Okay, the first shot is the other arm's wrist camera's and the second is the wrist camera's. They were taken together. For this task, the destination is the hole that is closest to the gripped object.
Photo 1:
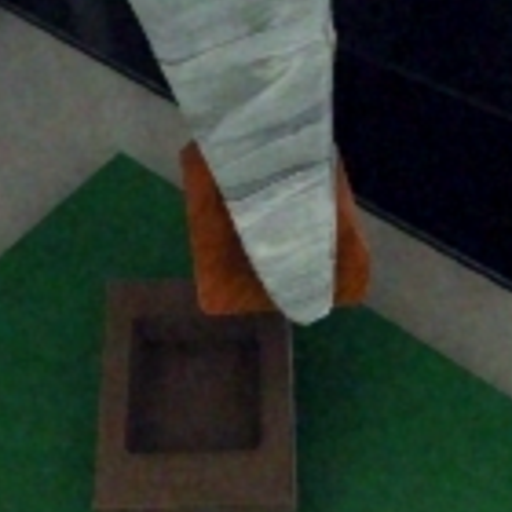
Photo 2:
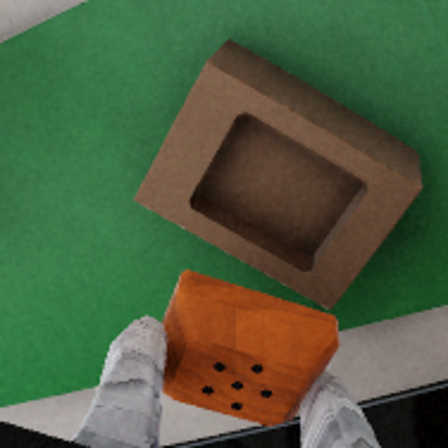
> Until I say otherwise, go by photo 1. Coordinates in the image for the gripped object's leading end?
[272, 248]

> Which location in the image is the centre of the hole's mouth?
[194, 380]

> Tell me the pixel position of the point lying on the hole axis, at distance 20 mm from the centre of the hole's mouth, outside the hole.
[178, 333]

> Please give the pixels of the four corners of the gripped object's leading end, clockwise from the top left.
[188, 194], [331, 188], [365, 308], [204, 320]

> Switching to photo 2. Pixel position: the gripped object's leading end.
[240, 335]

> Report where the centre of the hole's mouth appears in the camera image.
[276, 195]

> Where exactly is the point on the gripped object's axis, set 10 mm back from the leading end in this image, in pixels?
[239, 361]

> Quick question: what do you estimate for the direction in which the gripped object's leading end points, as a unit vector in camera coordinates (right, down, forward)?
[0.00, -0.63, 0.78]

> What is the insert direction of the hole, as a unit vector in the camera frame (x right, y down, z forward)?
[0.13, -0.52, 0.85]

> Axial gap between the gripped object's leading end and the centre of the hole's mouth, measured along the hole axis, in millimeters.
37.5 mm

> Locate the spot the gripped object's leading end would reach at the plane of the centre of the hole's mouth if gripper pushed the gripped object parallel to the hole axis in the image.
[261, 269]

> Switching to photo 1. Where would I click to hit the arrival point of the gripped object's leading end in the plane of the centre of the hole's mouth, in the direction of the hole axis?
[284, 352]

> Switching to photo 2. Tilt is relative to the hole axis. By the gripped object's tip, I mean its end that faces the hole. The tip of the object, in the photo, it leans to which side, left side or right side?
left

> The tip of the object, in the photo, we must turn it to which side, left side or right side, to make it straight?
right

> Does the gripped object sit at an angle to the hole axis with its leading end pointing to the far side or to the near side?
near side

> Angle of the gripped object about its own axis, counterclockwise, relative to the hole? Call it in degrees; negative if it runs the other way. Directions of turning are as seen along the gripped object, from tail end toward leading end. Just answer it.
+7.3

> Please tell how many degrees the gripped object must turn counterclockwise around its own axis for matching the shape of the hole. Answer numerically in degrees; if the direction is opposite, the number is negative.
-7.3

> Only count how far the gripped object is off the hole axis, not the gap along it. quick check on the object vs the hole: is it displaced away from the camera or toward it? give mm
away from the camera, 26.4 mm

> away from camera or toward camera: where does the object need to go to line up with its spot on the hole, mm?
toward camera, 26.4 mm

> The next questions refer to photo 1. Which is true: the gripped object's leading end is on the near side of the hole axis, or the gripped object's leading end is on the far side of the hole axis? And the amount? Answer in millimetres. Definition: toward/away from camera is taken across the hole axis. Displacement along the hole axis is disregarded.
far side, 4.0 mm

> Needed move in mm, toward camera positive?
4.0 mm
